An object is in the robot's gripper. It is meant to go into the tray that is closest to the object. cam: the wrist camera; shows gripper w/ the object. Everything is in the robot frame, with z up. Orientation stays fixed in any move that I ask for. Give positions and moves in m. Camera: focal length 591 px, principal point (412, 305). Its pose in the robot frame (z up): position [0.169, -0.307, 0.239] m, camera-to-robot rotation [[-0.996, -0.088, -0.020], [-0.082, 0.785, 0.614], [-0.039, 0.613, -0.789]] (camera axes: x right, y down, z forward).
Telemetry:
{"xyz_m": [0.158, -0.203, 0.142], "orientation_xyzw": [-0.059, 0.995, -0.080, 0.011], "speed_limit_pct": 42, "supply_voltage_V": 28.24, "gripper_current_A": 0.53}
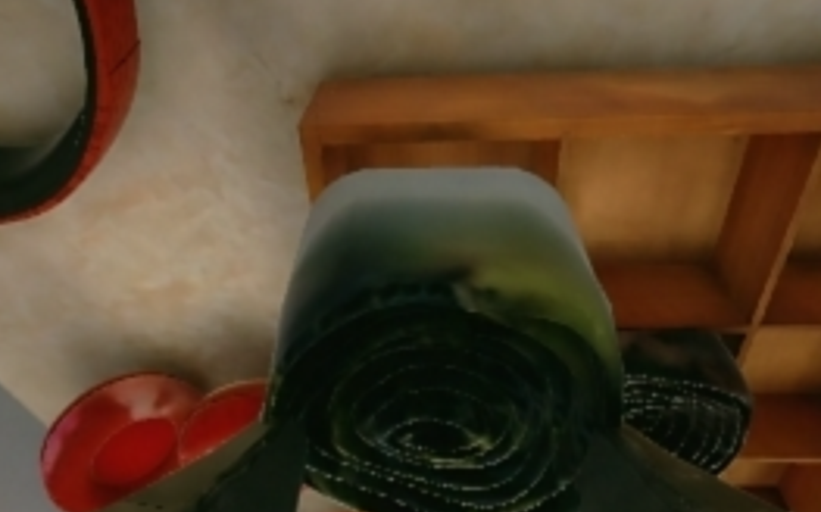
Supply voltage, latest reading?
28.24 V

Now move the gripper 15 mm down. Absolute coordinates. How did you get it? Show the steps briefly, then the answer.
Now at [0.158, -0.203, 0.142]
Move by [0.000, 0.000, -0.015]
x: 0.158 + 0.000 = 0.158
y: -0.203 + 0.000 = -0.203
z: 0.142 - 0.015 = 0.127
So: [0.158, -0.203, 0.127]
